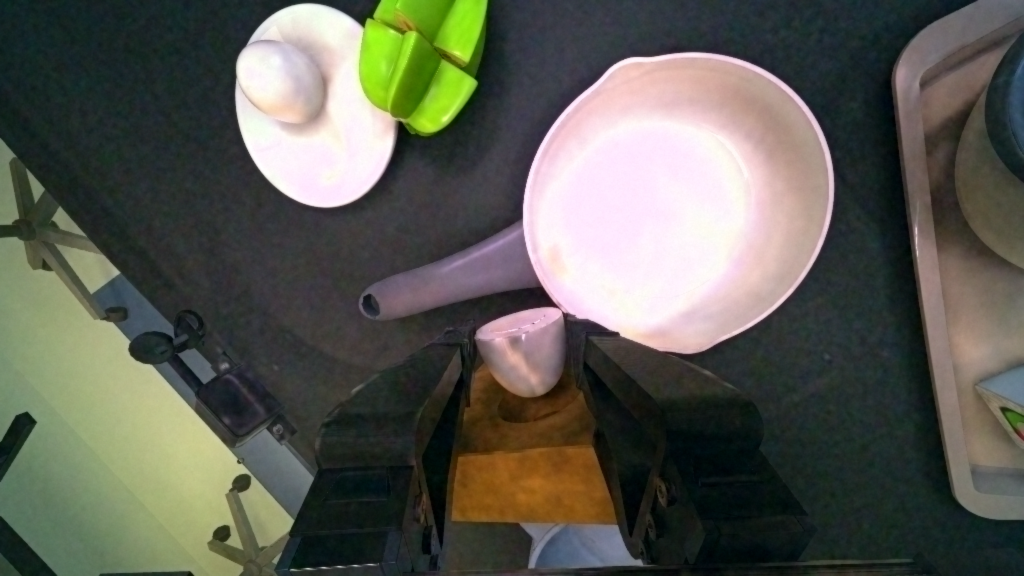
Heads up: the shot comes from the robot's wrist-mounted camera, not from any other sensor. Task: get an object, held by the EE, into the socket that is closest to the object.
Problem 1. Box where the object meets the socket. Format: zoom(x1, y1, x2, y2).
zoom(460, 270, 650, 460)
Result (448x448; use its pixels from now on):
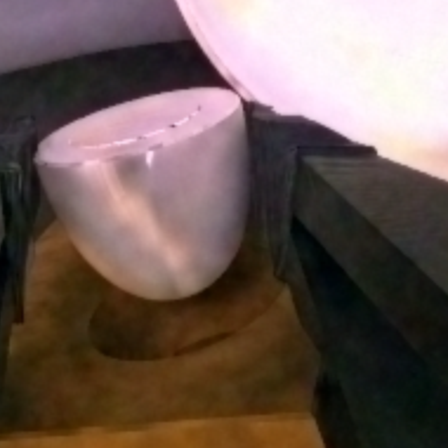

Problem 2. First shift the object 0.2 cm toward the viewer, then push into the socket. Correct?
Not yet. That move goes the wrong way. Swing the object's rear end 4° to the left, pivoting on its leading end. Move the object 0.2 cm away from the viewer. Then slide it straight in.
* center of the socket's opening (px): (185, 296)
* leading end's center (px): (182, 289)
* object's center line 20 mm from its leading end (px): (152, 181)
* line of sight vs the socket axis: 64°
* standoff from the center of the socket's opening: 0.2 cm
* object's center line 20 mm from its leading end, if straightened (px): (144, 184)
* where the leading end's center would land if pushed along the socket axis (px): (186, 300)
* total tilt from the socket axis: 4°
